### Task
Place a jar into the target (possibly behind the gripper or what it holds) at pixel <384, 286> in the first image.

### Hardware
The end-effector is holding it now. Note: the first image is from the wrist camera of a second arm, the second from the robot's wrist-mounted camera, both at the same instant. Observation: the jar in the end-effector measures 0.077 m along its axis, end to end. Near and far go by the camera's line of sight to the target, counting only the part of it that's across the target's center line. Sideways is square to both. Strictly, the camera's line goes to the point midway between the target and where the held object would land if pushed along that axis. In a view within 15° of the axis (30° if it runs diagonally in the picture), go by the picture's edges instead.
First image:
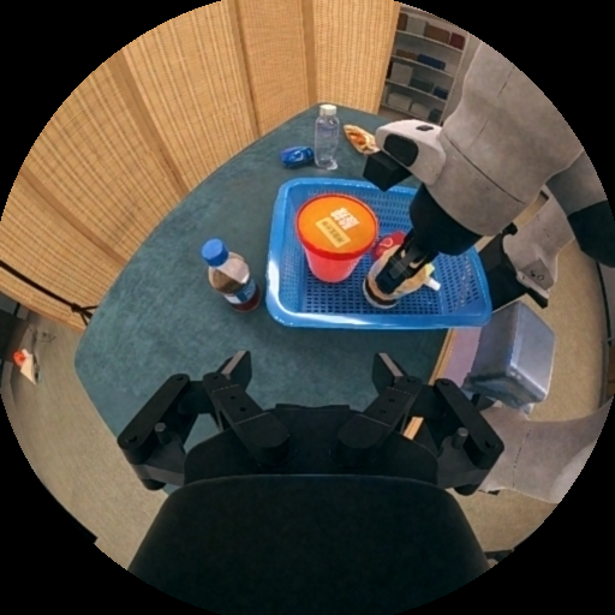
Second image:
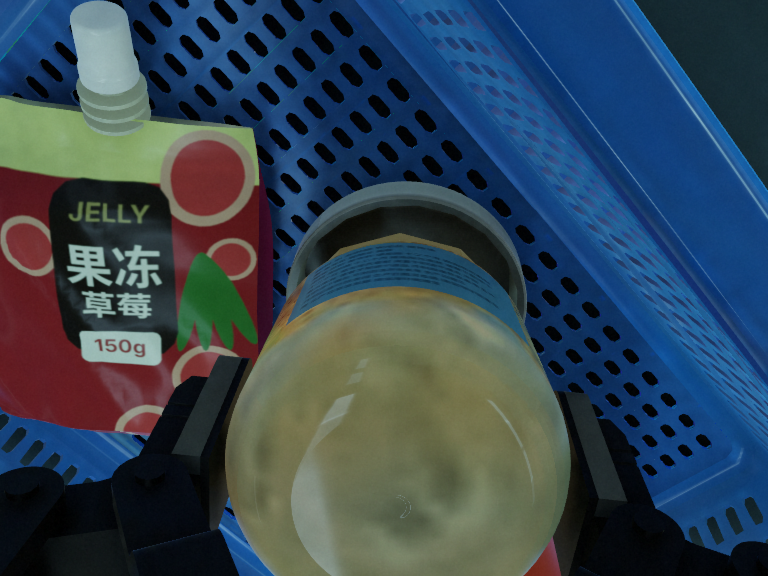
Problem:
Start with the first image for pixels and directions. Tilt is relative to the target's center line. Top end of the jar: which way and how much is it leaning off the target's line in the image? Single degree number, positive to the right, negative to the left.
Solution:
11°
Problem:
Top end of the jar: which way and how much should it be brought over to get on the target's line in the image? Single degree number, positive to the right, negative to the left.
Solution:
-11°
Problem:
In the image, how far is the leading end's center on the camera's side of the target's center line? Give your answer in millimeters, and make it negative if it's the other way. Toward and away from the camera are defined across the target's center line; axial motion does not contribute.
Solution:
-1
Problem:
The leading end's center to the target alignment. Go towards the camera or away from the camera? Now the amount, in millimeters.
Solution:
Towards, 1 mm
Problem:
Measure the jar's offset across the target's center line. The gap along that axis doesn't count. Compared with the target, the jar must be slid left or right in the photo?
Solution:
Right
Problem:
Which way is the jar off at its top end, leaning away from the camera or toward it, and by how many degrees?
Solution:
Toward the camera, 2°
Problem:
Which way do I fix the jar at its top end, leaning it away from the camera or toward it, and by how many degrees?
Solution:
Away from the camera, 2°
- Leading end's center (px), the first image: (385, 281)
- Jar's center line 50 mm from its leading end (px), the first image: (400, 270)
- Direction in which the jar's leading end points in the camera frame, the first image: [-0.11, 0.18, 0.98]
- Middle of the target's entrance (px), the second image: (405, 309)
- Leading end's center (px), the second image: (400, 345)
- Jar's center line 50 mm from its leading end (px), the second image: (397, 433)
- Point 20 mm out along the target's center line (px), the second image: (403, 347)
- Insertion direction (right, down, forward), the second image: [0.06, -0.48, 0.88]
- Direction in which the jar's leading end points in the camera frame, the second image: [0.03, -0.30, 0.95]
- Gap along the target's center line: 14 mm
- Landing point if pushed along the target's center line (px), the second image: (401, 318)
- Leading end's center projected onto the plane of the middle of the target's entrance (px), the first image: (383, 284)
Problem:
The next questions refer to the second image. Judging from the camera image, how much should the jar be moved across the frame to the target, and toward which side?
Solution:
1 mm toward the right
